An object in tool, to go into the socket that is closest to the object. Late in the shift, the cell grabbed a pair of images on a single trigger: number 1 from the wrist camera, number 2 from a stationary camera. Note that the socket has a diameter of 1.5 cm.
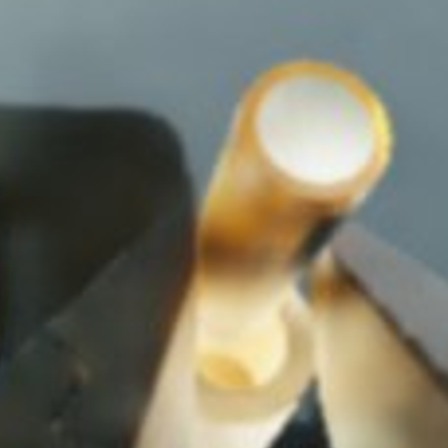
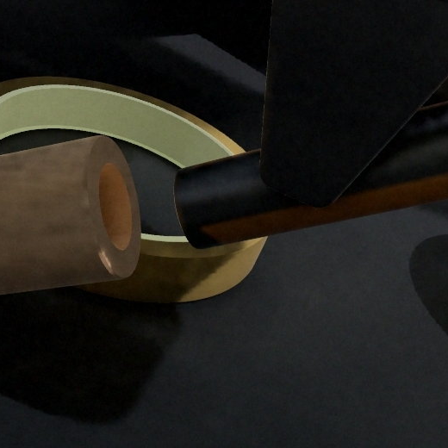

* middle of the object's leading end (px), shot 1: (225, 290)
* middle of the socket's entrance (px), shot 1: (236, 338)
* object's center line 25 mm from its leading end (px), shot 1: (261, 227)
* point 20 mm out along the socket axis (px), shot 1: (255, 288)
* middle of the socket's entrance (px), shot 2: (116, 206)
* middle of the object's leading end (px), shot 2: (182, 210)
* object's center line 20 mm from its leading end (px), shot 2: (299, 184)
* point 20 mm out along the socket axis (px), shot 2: (231, 187)
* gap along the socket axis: 10.4 mm
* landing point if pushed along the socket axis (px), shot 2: (125, 219)
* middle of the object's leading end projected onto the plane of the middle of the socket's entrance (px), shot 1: (217, 316)
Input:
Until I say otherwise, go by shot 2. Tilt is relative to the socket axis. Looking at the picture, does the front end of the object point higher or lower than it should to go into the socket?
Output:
lower
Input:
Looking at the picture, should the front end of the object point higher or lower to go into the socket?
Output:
higher
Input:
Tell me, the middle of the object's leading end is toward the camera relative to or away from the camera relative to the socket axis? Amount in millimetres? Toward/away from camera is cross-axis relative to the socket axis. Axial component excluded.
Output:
3.4 mm away
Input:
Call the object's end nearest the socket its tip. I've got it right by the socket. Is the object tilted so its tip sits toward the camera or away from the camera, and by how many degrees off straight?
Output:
Tip away from the camera, 3.5°
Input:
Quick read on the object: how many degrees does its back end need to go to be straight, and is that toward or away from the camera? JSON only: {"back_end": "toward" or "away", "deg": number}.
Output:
{"back_end": "away", "deg": 3.5}
